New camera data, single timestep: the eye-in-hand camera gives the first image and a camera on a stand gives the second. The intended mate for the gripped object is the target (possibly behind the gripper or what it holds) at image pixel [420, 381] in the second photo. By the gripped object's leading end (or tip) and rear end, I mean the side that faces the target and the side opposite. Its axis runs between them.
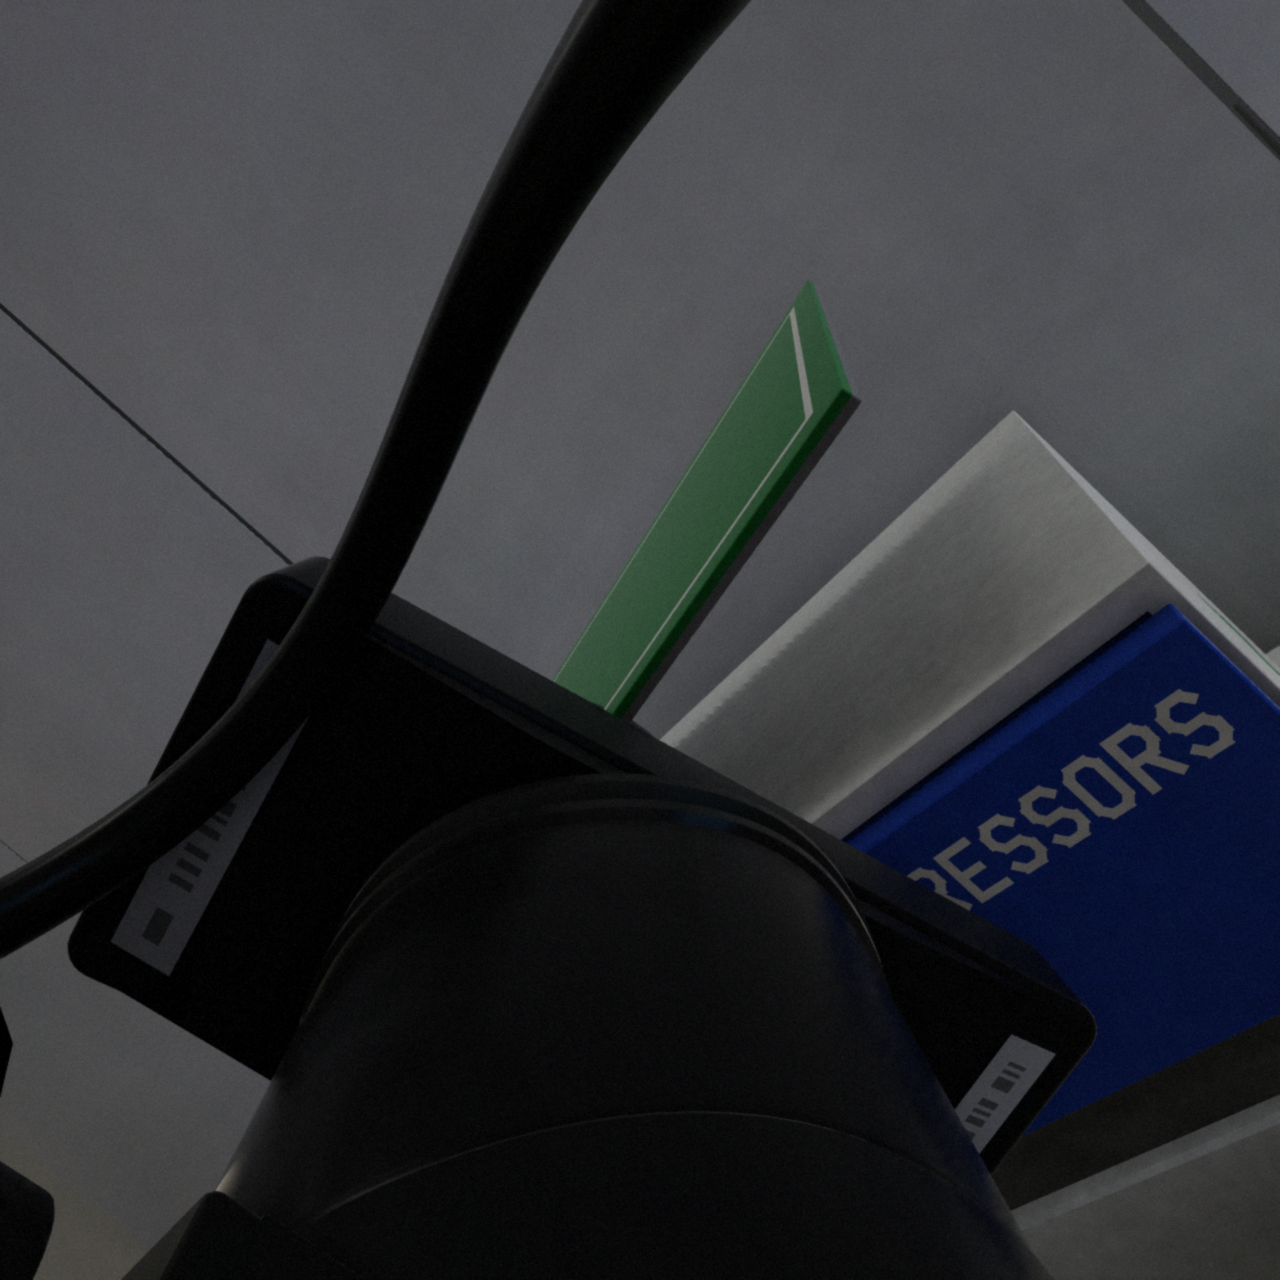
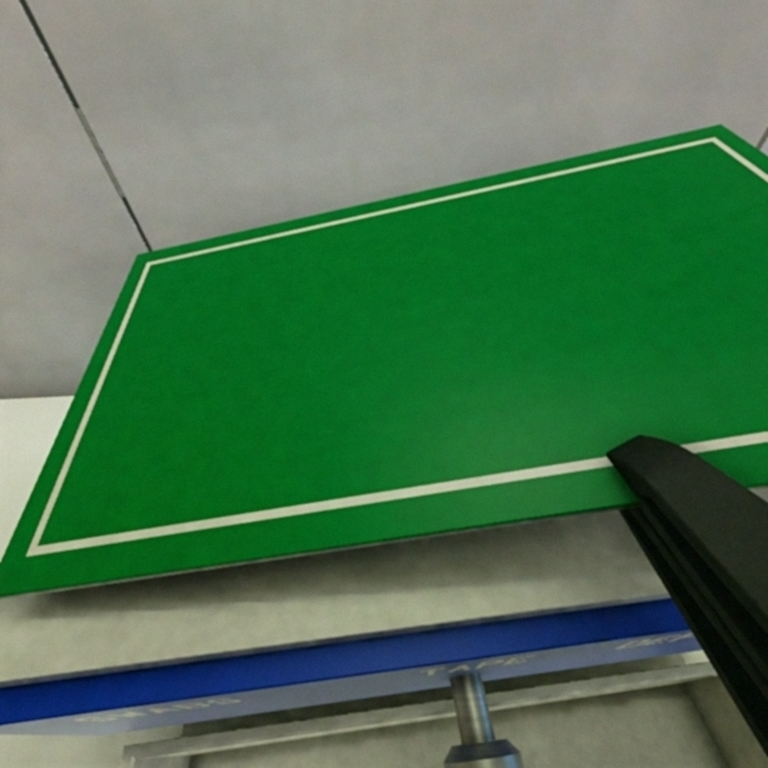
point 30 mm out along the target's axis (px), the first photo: (616, 711)
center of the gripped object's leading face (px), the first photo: (584, 699)
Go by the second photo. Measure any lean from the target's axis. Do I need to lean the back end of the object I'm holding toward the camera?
No.
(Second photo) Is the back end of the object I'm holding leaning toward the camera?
Yes.
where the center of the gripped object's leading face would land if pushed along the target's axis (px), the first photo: (689, 792)
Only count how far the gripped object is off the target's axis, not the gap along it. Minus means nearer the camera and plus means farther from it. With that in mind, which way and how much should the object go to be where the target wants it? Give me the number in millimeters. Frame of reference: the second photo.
+9.8 mm
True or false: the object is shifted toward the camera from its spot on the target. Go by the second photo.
True
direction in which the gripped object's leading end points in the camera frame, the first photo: [0.86, 0.49, 0.15]
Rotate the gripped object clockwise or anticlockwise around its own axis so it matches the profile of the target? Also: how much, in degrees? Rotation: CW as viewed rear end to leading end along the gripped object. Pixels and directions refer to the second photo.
1° anticlockwise
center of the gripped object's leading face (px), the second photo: (440, 313)
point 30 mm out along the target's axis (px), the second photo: (424, 321)
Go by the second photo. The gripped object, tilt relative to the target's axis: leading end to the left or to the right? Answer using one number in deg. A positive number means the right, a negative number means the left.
6
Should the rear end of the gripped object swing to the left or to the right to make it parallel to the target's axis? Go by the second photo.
right
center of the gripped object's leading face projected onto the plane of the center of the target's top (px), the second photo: (432, 400)
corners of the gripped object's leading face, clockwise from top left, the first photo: (819, 287), (863, 401), (353, 1105), (478, 812)
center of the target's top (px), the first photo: (690, 779)
